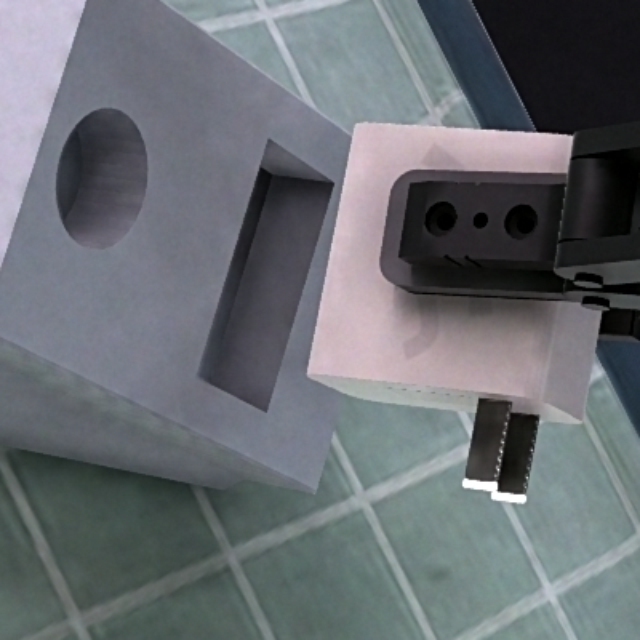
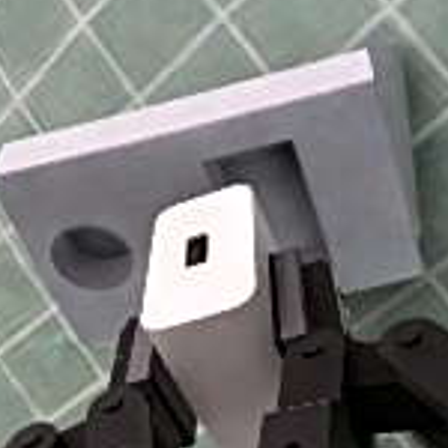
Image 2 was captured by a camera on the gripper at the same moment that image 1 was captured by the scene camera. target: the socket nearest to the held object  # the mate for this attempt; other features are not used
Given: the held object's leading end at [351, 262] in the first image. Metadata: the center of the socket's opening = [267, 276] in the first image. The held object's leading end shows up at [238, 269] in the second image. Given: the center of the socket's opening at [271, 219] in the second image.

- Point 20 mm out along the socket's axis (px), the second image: [271, 263]
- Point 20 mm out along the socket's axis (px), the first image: [350, 289]
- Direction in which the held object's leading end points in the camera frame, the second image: [0.01, -0.31, 0.95]
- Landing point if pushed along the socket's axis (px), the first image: [250, 247]
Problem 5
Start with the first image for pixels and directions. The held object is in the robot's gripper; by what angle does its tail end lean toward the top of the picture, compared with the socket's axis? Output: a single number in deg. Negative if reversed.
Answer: +3
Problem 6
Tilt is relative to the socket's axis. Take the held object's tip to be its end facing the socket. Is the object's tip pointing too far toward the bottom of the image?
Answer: Yes
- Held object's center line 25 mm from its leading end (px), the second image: [239, 328]
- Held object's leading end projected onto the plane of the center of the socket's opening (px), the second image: [241, 216]
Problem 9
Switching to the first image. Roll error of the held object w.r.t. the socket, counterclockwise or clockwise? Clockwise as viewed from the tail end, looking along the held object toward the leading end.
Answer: Counterclockwise
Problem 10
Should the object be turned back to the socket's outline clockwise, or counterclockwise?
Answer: clockwise
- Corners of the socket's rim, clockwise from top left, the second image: [201, 161], [292, 138], [335, 271], [253, 290]
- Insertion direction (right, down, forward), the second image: [0.05, -0.39, 0.92]
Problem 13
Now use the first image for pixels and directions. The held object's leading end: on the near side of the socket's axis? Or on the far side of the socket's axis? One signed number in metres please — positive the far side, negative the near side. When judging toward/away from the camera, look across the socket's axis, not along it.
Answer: -0.0071
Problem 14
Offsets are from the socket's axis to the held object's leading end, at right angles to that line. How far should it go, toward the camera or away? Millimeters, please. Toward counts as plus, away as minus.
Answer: -7.1 mm
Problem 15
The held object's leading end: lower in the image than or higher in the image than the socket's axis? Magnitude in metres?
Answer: 0.0054 m higher
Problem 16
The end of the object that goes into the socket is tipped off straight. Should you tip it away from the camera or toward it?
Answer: away
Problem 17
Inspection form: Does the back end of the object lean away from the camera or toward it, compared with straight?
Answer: The back end leans 5° away from the camera.
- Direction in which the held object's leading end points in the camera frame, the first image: [-0.89, -0.08, 0.45]
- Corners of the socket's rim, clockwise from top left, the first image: [268, 137], [334, 182], [266, 413], [196, 376]
